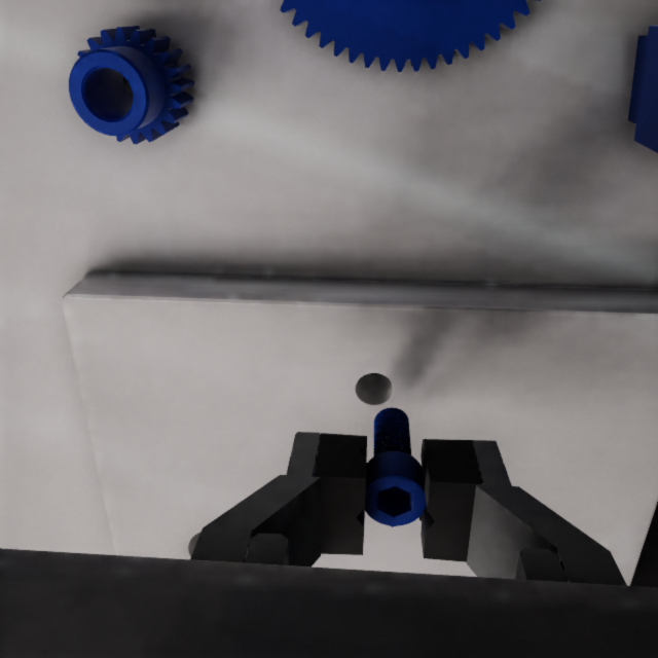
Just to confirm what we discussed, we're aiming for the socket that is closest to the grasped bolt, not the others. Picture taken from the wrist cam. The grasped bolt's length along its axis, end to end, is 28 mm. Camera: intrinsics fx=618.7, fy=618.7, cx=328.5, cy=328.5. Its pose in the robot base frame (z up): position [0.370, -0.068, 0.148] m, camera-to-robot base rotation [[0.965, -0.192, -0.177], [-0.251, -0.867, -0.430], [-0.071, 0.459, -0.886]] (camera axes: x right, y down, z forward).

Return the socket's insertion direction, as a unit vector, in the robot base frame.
[0.00, 0.00, -1.00]
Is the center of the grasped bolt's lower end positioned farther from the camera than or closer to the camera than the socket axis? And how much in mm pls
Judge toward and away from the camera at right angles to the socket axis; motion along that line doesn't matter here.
Farther, 3.4 mm
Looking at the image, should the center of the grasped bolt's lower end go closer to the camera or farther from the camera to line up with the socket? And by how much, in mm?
Closer, 3.4 mm
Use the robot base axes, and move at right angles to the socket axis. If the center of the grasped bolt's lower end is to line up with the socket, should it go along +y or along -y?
+y
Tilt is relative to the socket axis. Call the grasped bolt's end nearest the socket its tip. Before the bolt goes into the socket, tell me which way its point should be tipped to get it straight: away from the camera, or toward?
Toward
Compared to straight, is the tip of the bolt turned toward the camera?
No
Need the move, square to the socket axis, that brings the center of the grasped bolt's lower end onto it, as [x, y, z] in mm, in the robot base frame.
[-3.2, 4.1, 0.0]
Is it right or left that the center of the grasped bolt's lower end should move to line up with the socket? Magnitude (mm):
Left, 4.0 mm
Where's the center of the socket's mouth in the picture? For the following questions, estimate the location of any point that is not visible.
(374, 389)
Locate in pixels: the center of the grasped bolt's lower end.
(391, 421)
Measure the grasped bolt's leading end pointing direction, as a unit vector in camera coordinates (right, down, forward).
[0.07, -0.42, 0.91]
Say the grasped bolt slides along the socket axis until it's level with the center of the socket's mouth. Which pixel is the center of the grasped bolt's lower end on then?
(390, 400)
